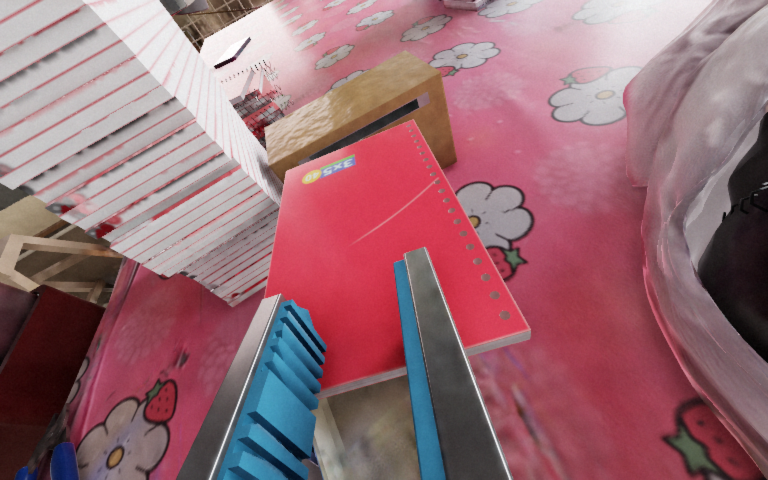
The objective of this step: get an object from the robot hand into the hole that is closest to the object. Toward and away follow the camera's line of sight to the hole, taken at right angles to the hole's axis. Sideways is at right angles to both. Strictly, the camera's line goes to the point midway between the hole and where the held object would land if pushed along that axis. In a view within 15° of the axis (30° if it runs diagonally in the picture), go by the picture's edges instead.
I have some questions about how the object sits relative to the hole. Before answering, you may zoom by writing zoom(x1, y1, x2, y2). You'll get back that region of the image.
zoom(160, 0, 600, 440)
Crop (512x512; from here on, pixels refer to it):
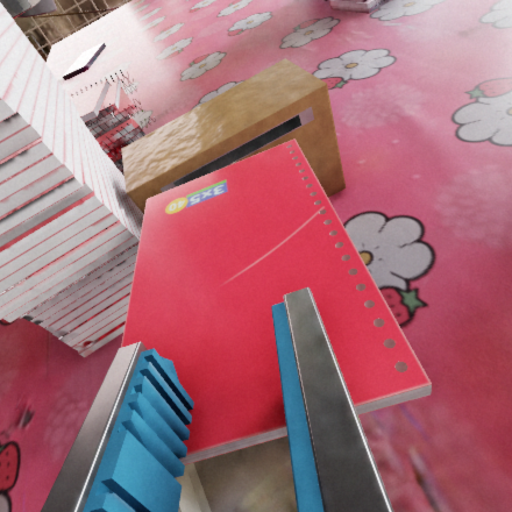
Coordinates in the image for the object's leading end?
[220, 174]
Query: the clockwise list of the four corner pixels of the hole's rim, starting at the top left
[173, 182], [298, 114], [301, 125], [178, 191]
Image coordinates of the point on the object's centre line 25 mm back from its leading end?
[224, 201]
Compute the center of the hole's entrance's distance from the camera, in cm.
20.4 cm
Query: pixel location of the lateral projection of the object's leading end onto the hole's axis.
[251, 175]
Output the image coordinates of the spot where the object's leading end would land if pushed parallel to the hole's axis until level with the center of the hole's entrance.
[209, 152]
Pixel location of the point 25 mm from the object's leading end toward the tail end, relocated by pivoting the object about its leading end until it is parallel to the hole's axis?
[234, 200]
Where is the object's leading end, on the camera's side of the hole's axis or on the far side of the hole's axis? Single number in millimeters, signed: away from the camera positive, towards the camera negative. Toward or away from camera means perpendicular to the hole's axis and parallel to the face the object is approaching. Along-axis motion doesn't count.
-9.9
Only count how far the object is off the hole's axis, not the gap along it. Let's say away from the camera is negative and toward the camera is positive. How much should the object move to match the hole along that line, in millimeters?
-9.9 mm
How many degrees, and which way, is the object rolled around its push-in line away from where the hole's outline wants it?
2° clockwise.
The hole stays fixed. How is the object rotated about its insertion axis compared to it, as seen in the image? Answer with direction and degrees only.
clockwise 2 degrees
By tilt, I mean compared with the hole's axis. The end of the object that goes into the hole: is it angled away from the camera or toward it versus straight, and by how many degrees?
Away from the camera, 5°
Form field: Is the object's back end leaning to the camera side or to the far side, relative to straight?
The back end leans 5° to the camera side.
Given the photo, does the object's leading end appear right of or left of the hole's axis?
Left
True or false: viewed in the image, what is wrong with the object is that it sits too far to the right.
False
